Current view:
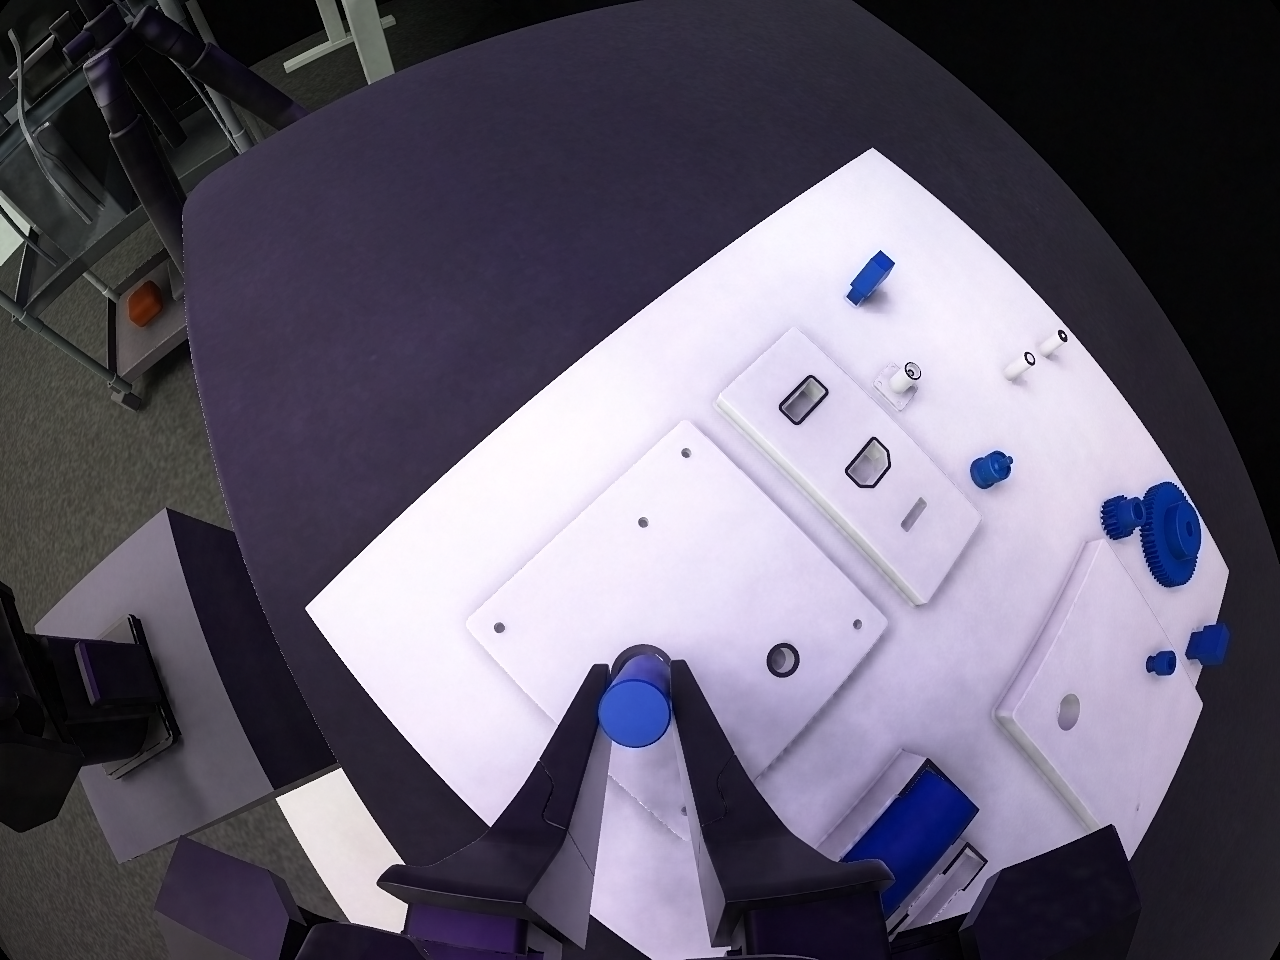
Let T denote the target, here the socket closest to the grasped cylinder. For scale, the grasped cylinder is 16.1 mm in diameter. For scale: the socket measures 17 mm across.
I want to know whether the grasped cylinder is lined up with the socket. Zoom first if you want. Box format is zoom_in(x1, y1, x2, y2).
zoom_in(580, 610, 720, 750)
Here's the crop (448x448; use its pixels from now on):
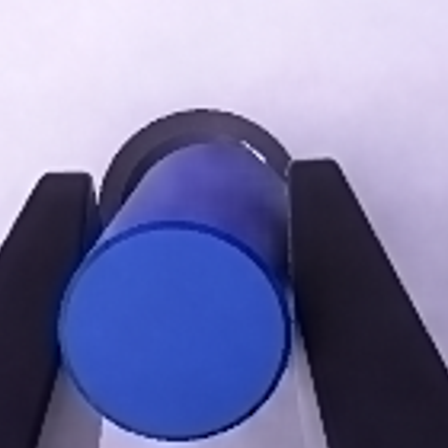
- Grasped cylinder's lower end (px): (212, 224)
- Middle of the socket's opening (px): (202, 211)
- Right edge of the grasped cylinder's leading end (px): (296, 224)
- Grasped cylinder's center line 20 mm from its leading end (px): (199, 260)
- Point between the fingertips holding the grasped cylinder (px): (174, 201)
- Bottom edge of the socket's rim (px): (202, 291)
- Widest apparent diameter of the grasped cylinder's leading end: 167 px
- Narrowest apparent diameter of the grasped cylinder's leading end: 161 px
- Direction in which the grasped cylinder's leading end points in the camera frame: [0.06, 0.21, 0.98]
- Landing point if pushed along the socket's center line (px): (199, 211)
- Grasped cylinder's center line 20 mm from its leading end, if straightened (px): (232, 245)
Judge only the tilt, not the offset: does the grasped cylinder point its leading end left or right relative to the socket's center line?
Right
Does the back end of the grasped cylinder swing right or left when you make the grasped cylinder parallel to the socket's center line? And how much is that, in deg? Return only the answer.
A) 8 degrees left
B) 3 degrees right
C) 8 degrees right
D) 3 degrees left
C
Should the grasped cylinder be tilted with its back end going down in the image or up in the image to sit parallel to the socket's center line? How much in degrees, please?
Up, 4 degrees
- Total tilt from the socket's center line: 9 degrees
